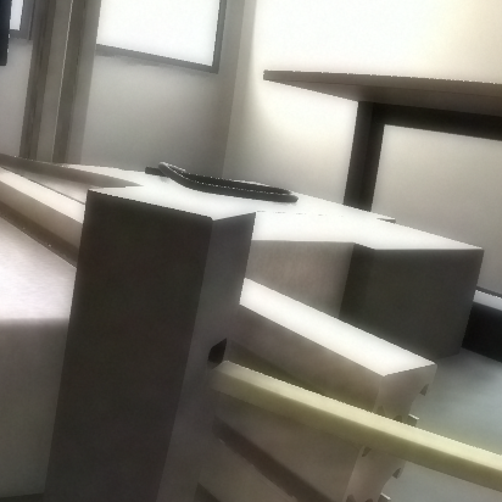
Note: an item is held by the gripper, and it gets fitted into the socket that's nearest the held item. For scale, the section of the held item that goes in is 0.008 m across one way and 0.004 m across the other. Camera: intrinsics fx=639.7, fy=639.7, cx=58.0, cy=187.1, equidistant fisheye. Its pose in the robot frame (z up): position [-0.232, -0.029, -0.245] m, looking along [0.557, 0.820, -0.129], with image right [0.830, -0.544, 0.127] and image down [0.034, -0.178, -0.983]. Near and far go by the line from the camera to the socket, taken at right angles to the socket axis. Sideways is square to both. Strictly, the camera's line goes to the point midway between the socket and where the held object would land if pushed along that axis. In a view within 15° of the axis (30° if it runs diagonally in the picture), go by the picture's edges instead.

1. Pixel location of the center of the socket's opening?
(216, 355)

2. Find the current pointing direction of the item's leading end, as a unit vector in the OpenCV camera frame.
[-0.78, -0.23, 0.58]

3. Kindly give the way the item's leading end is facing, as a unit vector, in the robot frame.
[-0.33, 0.94, 0.05]

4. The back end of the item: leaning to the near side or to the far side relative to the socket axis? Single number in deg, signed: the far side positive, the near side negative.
0

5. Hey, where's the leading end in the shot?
(214, 372)

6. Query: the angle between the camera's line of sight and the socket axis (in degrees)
73°

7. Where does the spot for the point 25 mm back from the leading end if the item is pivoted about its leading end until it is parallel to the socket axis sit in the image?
(331, 408)

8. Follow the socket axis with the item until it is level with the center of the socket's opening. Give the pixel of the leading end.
(202, 368)

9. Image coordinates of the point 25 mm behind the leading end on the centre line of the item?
(328, 415)

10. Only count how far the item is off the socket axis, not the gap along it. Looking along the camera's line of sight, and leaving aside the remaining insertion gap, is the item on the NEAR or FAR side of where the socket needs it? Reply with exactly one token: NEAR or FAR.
NEAR

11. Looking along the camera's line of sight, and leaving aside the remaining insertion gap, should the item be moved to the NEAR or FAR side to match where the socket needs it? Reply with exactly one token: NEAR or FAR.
FAR

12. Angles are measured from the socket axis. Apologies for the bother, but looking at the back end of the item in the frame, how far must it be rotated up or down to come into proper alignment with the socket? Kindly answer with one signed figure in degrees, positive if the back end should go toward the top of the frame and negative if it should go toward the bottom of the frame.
+3°

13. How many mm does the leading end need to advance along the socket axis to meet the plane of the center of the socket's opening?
3 mm

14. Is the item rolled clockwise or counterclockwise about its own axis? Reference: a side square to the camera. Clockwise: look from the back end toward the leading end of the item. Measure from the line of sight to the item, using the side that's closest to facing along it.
counterclockwise

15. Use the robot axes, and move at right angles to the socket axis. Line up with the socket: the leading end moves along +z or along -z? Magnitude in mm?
+z, 1 mm

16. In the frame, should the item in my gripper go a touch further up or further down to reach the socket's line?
up

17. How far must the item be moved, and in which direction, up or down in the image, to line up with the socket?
3 mm up

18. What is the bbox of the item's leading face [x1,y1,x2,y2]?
[204, 358, 224, 387]
